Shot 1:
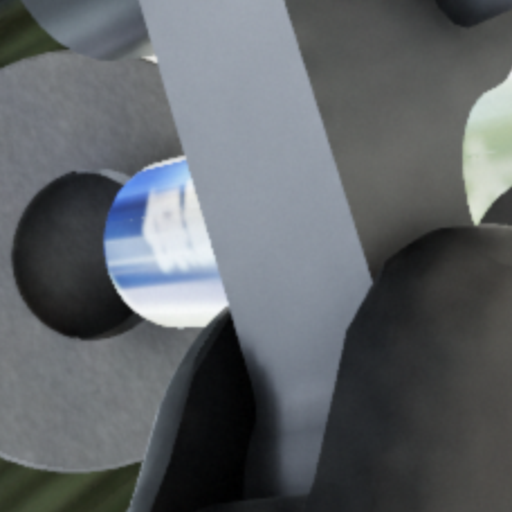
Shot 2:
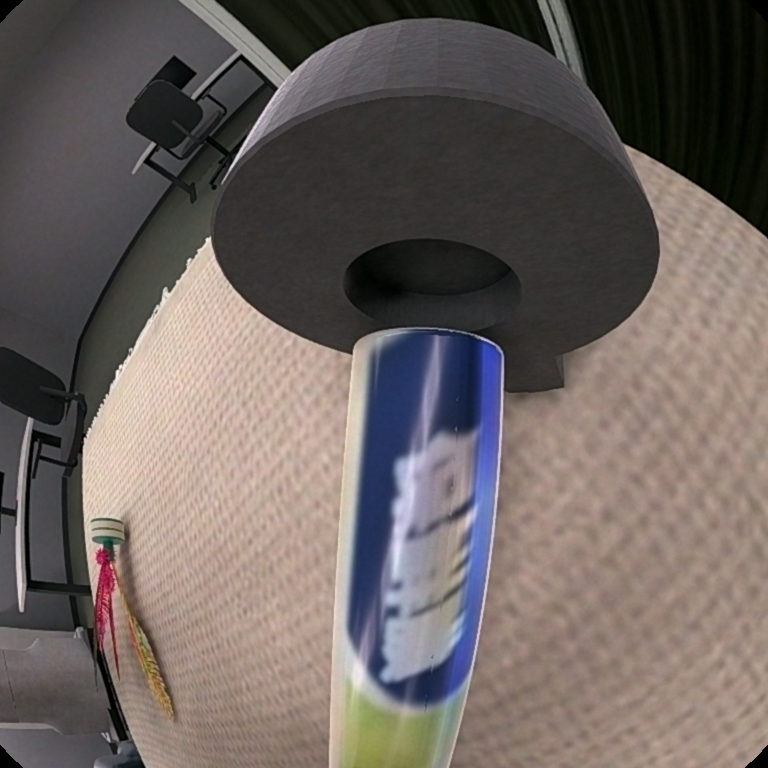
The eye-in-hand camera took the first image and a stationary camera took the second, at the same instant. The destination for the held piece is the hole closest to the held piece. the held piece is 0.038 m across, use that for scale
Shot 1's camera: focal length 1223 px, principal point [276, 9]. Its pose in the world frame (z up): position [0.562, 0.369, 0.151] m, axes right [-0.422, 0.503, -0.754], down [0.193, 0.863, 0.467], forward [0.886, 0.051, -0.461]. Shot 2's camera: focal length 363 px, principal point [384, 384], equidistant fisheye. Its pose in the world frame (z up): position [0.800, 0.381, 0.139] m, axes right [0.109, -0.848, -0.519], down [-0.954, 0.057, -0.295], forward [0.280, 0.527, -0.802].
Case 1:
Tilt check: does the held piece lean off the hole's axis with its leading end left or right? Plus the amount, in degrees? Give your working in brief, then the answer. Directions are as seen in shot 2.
Leading end at [428, 348]
50 mm back along its center line: [415, 546]
If it were straight, that would be at [409, 551]
The difference has a component of 4.7 px right
At about 4.16 px/mm, that's 4.7 / 4.16 = 1.1 mm
Its rear end leans asin(1.1 / 50) = 1° that way, so its leading end points left
Final answer: Left, 1°
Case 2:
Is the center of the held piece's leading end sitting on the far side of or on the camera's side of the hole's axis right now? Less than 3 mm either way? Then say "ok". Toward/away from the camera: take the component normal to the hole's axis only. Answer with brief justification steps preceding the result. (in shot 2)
Shot 2: leading end at [428, 348], hole at [432, 295]
Shot 1: leading end at [175, 242], hole at [95, 253]
Let g be the gap along the axis, d the offset away from shot 2's camera, and s the offset to the right in shot 2
s ≈ 0.1 mm
In shot 2 it looks 13.5 mm out along the axis: 0.86 g + 0.51 d = 13.5
In shot 1 it looks 18.6 mm out along the axis: 0.29 g + 0.96 d - 0.06 s = 18.6
Solving: g = 5.1 mm, d = 17.8 mm
Final answer: Far side
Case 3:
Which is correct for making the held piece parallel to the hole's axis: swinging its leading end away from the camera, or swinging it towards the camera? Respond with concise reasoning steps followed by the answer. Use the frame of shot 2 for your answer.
If it were straight, the held piece would be seen about 68° from end-on
It's seen about 75° from end-on
Its rear end leans 75 - 68 = 7° away from the camera, so its leading end points towards the camera
Final answer: Away
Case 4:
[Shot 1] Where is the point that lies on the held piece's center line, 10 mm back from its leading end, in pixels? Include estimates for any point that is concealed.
[196, 240]
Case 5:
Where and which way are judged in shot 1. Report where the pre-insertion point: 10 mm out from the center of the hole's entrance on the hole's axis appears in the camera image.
[108, 252]
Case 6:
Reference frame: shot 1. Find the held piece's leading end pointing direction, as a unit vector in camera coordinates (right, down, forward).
[-0.53, 0.22, 0.82]
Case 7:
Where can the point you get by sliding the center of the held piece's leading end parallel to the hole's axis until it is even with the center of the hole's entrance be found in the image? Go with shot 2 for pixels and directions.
[430, 331]
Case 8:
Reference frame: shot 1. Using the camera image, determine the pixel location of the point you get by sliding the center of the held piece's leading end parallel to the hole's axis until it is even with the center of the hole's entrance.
[168, 243]
